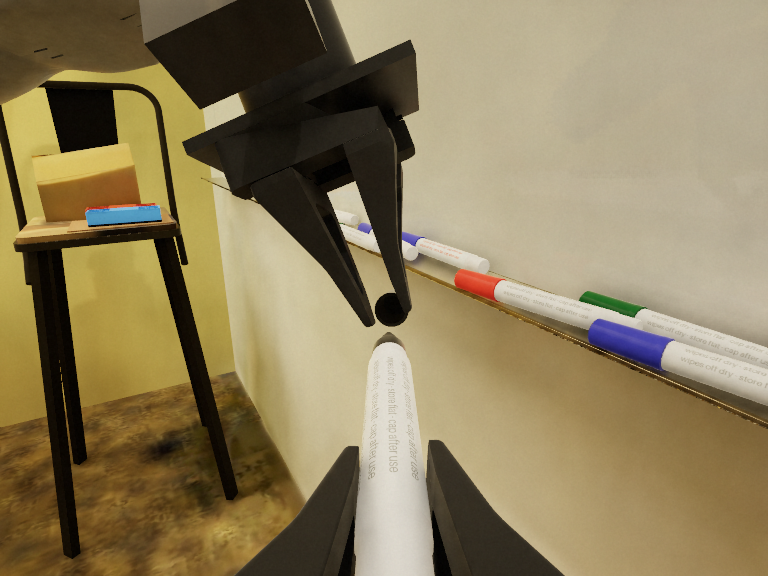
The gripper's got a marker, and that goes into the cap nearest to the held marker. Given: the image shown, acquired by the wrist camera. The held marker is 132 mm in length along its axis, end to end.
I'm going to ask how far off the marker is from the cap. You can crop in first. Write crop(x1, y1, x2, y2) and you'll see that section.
crop(360, 260, 470, 370)
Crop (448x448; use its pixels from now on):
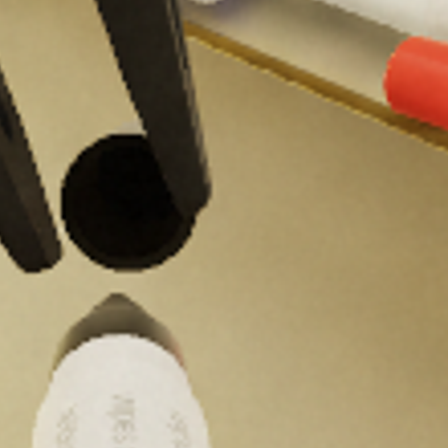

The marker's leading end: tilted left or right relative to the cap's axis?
left

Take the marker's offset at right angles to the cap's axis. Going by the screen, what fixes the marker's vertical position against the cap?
Bring it higher

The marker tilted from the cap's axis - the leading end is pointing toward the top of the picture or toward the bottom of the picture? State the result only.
up

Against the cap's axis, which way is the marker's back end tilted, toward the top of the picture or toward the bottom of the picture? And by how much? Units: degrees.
11° down

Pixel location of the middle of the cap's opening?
[128, 202]

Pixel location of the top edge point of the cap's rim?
[129, 146]

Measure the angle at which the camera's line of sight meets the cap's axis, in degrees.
7

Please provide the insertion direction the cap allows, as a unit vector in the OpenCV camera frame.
[0.08, -0.07, 0.99]

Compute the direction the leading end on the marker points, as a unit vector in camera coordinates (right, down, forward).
[0.00, -0.26, 0.97]

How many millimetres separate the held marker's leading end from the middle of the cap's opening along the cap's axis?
Unclear when looking along the axis: roughly 26 to 51 mm. A look from the side would settle it.

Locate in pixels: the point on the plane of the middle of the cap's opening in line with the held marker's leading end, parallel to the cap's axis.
[135, 257]
